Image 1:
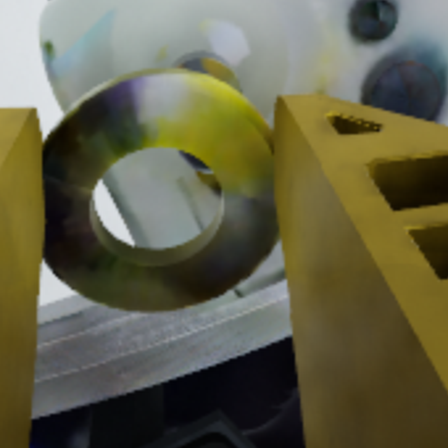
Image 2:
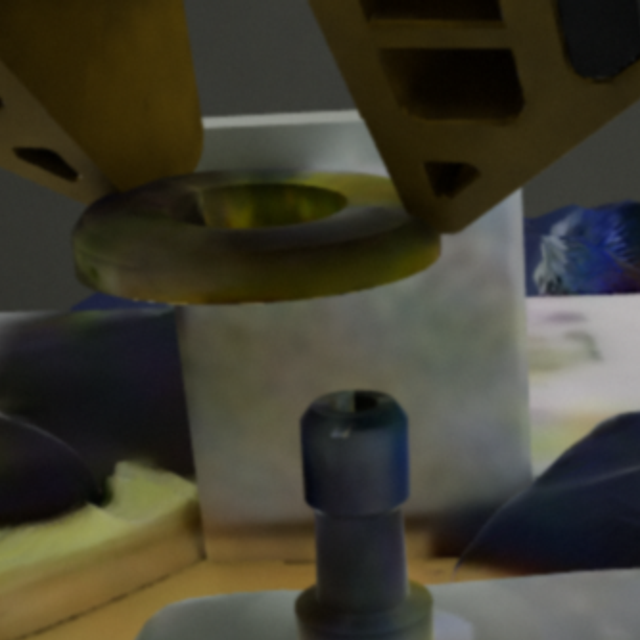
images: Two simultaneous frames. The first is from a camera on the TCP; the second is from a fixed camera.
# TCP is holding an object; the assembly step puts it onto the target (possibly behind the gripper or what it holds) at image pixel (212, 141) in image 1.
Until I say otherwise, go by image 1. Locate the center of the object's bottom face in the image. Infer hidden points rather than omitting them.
(154, 191)
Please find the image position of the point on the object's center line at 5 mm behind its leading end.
(154, 207)
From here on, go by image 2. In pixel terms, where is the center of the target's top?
(354, 403)
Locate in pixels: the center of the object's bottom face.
(259, 258)
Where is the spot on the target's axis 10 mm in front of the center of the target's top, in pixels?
(351, 308)
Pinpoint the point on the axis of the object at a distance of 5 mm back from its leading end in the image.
(256, 209)
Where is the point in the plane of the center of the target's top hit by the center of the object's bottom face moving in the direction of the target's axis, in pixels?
(268, 401)
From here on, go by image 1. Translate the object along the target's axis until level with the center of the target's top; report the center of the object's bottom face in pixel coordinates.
(155, 155)
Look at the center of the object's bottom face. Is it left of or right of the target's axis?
Left
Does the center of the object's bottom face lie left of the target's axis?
Yes
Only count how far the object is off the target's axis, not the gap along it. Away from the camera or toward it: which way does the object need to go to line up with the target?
toward
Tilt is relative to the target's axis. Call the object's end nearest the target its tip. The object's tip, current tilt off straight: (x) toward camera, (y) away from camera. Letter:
x
